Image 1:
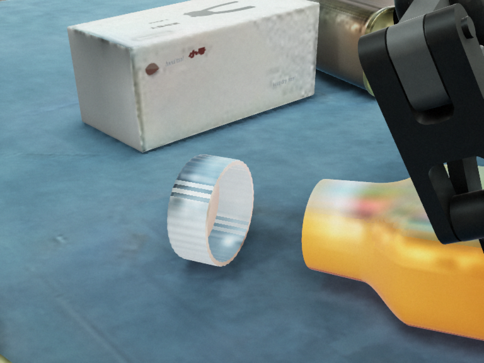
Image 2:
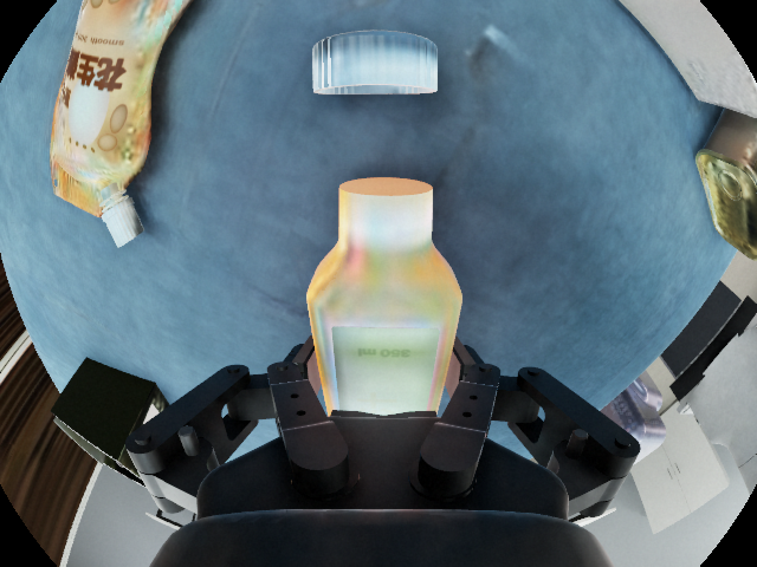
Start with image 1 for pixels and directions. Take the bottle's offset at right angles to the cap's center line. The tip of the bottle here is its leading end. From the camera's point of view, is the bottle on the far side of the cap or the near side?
The far side
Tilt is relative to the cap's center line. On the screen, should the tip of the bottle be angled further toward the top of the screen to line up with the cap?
Yes
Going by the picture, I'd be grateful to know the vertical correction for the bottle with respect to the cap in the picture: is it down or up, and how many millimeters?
Down, 2.2 mm
